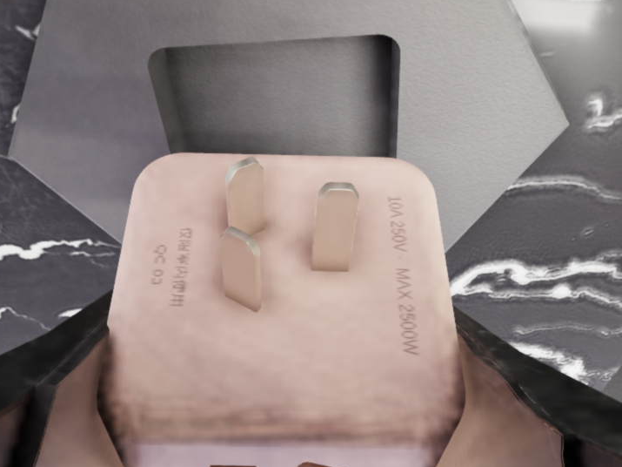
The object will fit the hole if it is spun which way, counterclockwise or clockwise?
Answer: counterclockwise
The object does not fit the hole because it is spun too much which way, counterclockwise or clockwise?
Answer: clockwise
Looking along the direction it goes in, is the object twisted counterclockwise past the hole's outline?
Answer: No.
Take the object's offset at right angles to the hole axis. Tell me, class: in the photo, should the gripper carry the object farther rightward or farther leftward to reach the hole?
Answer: It should carry it farther leftward.
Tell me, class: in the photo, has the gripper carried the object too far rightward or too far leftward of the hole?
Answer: It has carried it too far rightward.
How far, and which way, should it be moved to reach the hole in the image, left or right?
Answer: 1.0 mm left
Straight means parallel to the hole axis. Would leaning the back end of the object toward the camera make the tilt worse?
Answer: No
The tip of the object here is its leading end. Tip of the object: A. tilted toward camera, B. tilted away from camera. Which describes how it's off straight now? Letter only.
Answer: A
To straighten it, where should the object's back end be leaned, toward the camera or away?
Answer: It should be leaned toward the camera.
